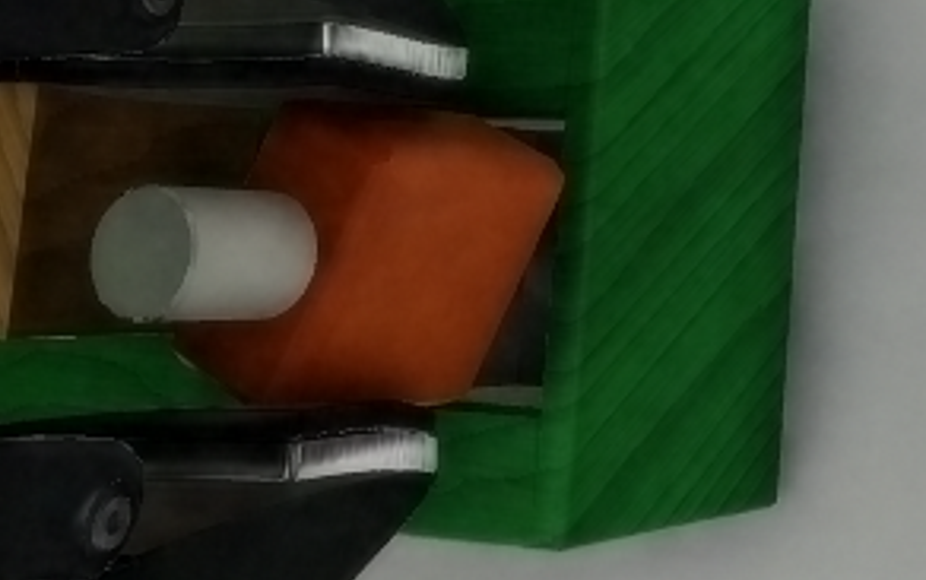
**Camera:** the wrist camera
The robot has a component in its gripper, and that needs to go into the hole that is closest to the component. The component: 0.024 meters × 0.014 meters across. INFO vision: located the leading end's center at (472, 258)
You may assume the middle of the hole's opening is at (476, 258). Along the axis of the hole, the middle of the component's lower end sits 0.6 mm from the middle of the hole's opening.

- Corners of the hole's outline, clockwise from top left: (419, 113), (562, 115), (537, 411), (391, 400)
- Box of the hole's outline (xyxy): [391, 113, 562, 411]
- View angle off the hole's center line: 41 deg
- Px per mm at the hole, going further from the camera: 8.8
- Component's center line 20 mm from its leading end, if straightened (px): (298, 257)
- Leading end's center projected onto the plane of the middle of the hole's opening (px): (477, 258)
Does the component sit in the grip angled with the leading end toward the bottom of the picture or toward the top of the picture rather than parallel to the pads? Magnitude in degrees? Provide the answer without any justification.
0 deg
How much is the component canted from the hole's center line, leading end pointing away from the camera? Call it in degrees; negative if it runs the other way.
3
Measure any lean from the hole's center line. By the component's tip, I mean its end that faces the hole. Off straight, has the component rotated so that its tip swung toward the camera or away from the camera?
Away from the camera
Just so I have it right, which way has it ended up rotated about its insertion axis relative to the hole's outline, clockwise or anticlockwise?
Clockwise
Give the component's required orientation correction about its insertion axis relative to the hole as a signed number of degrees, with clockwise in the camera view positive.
-24°
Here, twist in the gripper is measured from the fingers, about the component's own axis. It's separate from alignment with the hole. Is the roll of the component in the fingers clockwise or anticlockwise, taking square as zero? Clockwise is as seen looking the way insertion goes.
Clockwise
